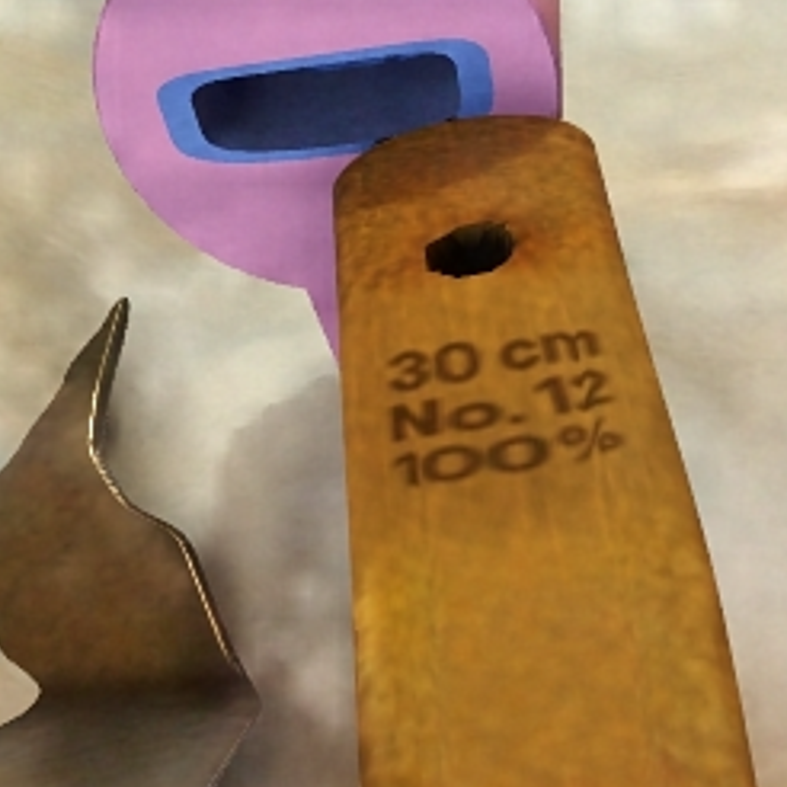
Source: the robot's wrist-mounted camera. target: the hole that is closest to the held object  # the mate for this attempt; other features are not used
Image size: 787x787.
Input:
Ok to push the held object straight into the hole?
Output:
No. Swing the held object's rear end 6 degrees left and 3 degrees away from the camera, pivoting on its leading end. Move the held object 0.0117 m left and 0.0025 m towards the camera. Then guide it straight in.

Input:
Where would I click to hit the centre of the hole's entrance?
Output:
(328,106)

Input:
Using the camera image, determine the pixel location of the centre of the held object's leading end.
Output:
(460,152)

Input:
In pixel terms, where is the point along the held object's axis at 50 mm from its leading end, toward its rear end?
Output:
(523,543)

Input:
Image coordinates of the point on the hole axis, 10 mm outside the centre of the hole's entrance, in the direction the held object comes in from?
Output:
(317,170)

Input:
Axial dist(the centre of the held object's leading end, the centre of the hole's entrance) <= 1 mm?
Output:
yes

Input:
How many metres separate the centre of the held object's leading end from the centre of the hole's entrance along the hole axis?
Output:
0.0007 m

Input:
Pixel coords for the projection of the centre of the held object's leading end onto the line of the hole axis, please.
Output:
(327,110)

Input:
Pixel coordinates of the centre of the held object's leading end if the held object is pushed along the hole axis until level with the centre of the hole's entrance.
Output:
(461,148)
